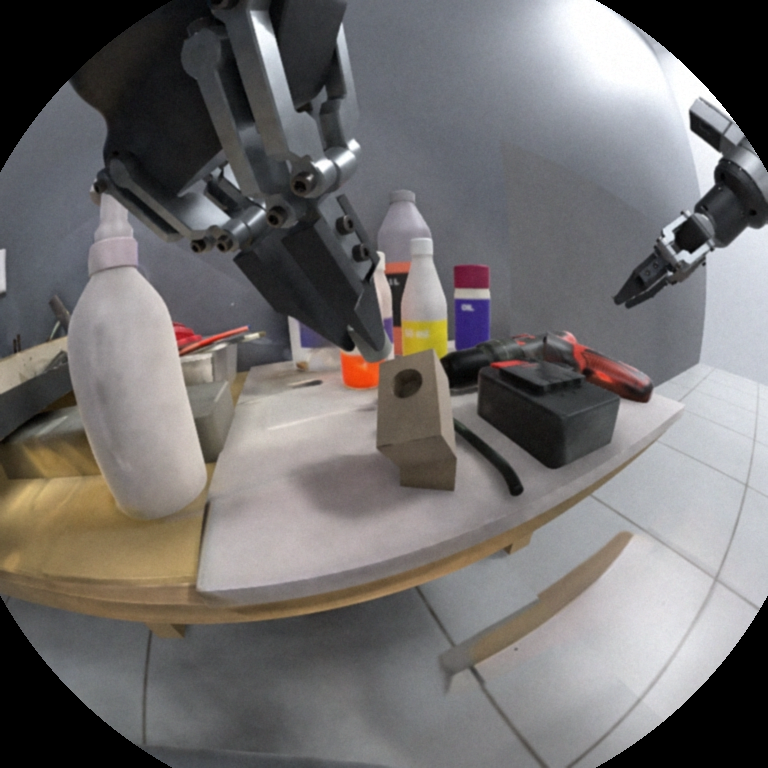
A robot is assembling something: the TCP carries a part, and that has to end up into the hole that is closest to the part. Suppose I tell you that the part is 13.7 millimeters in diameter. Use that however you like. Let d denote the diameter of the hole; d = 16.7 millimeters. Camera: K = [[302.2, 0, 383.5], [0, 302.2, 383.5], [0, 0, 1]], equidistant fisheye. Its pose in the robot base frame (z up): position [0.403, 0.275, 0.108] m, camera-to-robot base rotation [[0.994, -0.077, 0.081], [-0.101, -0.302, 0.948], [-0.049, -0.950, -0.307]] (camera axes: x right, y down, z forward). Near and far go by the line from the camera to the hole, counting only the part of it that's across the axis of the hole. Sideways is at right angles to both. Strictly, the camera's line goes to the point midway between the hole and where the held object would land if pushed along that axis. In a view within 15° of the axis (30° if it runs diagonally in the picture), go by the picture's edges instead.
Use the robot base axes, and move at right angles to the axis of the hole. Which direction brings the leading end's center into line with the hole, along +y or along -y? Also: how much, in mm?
-y, 3 mm
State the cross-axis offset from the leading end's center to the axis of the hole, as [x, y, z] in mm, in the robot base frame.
[3.3, -3.2, -0.2]
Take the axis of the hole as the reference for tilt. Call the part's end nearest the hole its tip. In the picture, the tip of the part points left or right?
left
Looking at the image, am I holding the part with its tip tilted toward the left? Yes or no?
Yes
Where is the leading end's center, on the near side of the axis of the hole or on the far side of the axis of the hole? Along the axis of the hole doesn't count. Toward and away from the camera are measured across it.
Far side
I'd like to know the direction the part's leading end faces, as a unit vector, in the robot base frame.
[0.37, 0.40, -0.84]
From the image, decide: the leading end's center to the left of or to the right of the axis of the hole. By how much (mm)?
Left, 3 mm
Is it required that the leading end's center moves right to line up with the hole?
Yes
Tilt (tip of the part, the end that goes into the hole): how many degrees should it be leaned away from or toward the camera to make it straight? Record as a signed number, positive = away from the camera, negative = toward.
5.4°
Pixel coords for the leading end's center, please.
(378, 352)
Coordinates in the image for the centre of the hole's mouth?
(406, 383)
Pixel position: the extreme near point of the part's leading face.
(383, 360)
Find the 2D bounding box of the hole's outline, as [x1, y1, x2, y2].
[390, 368, 422, 398]
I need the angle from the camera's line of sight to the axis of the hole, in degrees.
40.5 degrees
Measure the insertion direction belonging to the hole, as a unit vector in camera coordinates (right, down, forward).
[0.42, 0.54, 0.73]
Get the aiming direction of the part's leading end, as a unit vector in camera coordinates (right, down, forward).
[0.37, 0.64, 0.67]
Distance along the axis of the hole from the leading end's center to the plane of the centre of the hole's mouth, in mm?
23 mm
